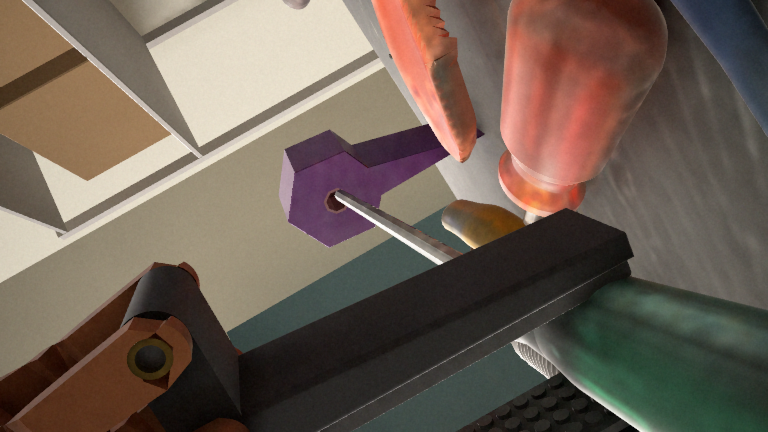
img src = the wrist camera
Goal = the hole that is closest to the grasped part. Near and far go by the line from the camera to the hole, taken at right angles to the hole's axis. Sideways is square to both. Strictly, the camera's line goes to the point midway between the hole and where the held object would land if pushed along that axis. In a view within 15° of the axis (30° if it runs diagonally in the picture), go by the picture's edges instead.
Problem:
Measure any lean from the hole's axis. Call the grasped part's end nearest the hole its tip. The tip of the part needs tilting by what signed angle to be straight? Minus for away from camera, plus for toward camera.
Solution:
+11°
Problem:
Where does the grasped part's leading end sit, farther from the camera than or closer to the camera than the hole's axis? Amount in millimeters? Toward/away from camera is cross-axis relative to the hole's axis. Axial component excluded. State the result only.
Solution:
closer, 7.5 mm
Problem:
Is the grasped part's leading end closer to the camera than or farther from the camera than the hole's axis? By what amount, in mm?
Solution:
closer, 7.5 mm
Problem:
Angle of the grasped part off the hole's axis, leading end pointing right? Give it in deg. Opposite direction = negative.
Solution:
-10
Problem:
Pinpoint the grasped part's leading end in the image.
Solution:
(340, 194)
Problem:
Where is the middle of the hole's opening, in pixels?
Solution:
(336, 200)
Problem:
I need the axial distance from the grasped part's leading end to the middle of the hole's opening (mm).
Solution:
12.1 mm
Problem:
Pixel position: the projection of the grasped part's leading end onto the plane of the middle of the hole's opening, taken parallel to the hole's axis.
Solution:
(334, 184)
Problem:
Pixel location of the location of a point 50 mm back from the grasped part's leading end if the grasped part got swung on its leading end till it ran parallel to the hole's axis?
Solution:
(370, 247)
